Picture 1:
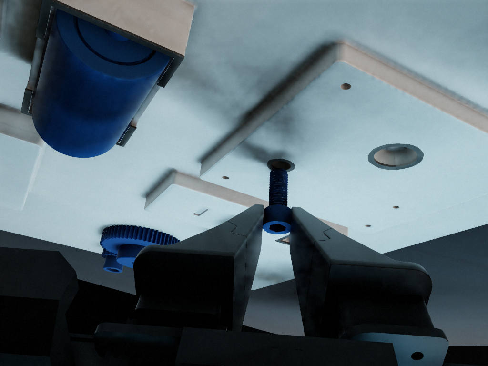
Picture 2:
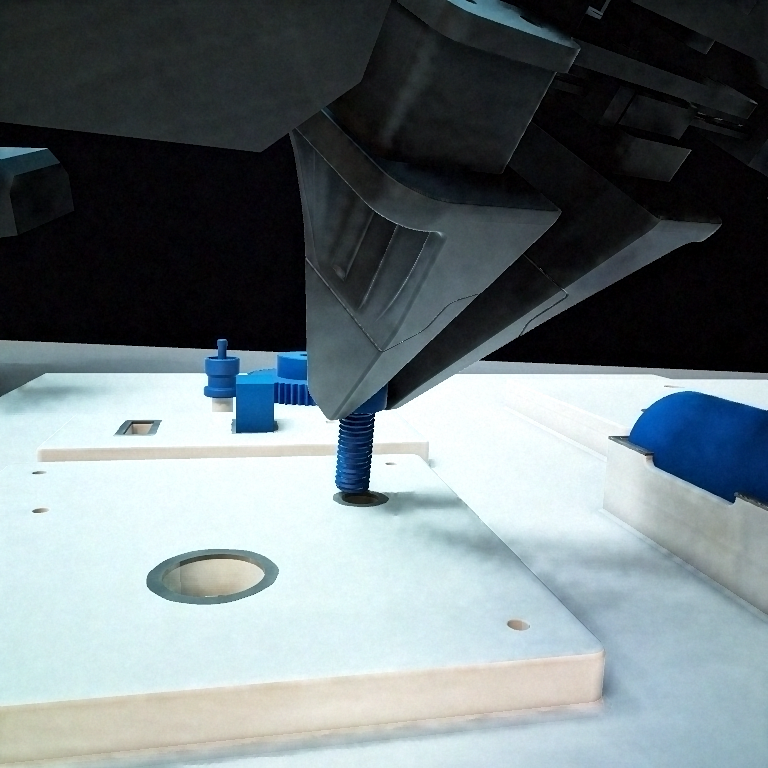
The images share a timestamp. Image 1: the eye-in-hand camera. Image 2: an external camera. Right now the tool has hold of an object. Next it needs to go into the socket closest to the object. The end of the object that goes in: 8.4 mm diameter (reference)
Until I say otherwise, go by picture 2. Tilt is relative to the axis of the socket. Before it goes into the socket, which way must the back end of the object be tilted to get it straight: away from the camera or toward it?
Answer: The back end must be tilted 7° away from the camera.
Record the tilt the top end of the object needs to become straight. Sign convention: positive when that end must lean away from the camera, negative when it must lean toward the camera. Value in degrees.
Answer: 7°
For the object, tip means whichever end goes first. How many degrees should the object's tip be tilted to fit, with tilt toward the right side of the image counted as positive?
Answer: 2°
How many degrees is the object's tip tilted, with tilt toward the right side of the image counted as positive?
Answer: -2°
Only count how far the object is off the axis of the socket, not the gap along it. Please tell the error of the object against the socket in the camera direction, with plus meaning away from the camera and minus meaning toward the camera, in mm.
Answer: +3 mm
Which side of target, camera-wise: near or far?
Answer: Far.
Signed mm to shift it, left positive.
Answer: -2 mm
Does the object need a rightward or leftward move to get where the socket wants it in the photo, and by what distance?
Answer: Rightward, 2 mm
